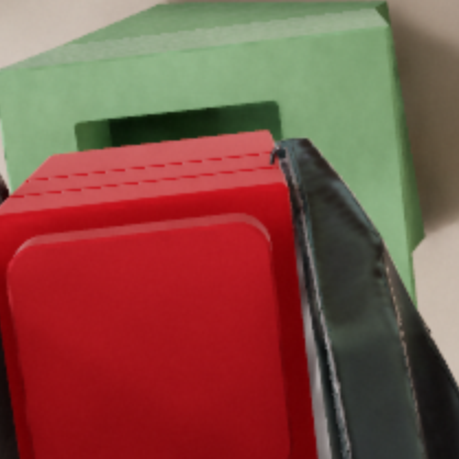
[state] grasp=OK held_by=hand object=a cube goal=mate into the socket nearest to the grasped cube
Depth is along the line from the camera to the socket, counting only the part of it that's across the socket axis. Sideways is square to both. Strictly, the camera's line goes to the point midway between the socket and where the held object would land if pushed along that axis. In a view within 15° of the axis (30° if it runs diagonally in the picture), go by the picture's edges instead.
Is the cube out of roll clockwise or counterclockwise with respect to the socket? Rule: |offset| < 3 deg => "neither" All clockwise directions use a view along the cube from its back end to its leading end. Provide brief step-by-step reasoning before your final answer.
Across its leading end, its midline runs from (61, 264) to (283, 239)
Matched to the socket, that would run from (62, 265) to (282, 238)
So it's rolled about 1° clockwise
So: neither
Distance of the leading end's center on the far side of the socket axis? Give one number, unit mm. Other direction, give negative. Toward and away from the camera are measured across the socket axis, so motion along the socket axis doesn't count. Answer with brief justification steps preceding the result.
Leading end at (172, 251), socket at (188, 212)
Gap along the axis ≈ 26.8 mm
Pushed straight in, it lands at (195, 204)
Its miss has a component of 10.0 px to the near side
Scale that way ≈ 5.71 px/mm
Offset = 10.0 / 5.71 = 1.8 mm
So: -1.8
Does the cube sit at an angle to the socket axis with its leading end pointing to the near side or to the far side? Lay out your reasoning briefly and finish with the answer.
Leading end at (172, 251)
30 mm back along its center line: (159, 321)
If it were straight, that would be at (134, 330)
The difference has a component of 18.4 px to the near side
At about 8.3 px/mm, that's 18.4 / 8.3 = 2.2 mm
Its back end leans asin(2.2 / 30) = 4° that way, so its leading end points to the far side
So: Far side
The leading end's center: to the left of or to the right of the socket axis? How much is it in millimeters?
Right, 0.5 mm
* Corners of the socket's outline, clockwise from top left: (73, 122), (278, 99), (302, 300), (102, 318)
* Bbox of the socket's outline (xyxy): [73, 99, 302, 318]
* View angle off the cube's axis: 15 deg
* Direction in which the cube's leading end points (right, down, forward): [0.00, -0.12, 0.99]
